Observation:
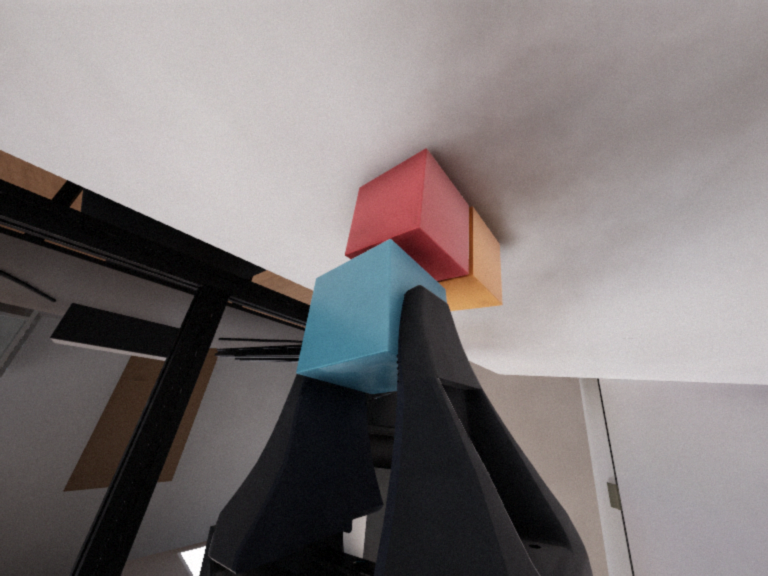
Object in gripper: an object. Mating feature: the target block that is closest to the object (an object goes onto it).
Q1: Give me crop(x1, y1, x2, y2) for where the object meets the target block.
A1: crop(280, 160, 560, 440)
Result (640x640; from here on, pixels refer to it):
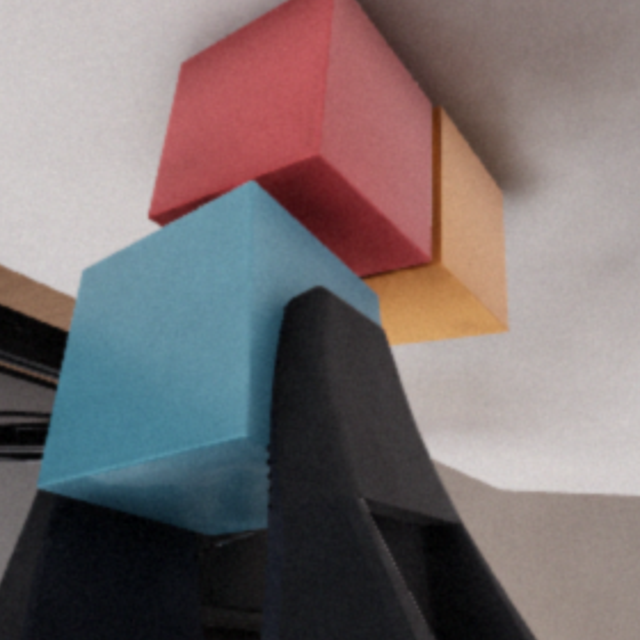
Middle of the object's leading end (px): x=233, y=281
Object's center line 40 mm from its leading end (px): x=223, y=500
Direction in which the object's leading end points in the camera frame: [0.04, -0.85, 0.53]
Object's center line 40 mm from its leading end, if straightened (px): x=201, y=504
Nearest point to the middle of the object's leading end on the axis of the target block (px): x=284, y=288
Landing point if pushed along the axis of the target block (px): x=240, y=234

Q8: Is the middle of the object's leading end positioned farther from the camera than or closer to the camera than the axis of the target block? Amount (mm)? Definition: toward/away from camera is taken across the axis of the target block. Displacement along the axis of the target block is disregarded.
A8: Closer, 0.1 mm

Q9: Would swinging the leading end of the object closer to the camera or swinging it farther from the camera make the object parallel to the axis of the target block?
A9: Closer

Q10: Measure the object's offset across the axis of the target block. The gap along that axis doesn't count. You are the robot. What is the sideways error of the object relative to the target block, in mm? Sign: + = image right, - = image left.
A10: -9.6 mm

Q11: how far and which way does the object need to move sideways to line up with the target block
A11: 9.6 mm right
